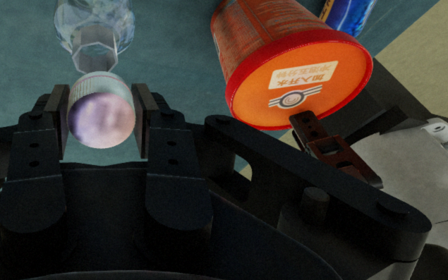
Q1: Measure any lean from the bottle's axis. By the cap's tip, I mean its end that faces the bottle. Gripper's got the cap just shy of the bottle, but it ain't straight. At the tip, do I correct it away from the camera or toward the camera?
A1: Toward
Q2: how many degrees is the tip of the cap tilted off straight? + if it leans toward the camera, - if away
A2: -18°
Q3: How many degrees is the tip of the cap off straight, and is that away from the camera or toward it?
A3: 18°, away from the camera
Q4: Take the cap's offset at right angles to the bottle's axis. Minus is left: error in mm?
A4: 3 mm
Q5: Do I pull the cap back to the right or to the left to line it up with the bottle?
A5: left
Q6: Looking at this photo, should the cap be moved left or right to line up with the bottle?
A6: It should be moved left.
